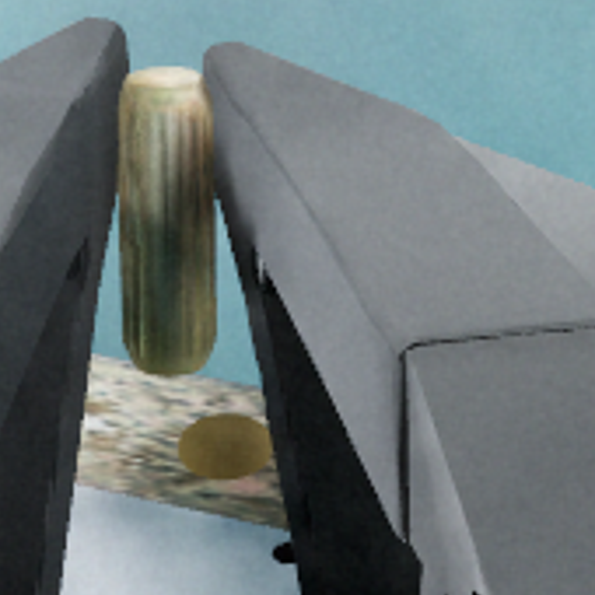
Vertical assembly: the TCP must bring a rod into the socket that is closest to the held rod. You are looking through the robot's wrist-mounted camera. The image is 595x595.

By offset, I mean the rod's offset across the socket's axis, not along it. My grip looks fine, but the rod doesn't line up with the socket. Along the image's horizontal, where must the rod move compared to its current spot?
To the right of it.
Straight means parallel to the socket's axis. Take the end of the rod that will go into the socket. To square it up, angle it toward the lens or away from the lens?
Away from the lens
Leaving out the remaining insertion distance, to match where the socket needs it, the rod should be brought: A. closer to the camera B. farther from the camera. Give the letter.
A
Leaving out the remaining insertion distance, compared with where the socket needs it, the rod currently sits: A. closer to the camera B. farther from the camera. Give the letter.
B
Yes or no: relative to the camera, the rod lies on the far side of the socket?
Yes
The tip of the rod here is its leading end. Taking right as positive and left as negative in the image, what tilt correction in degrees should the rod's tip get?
3°
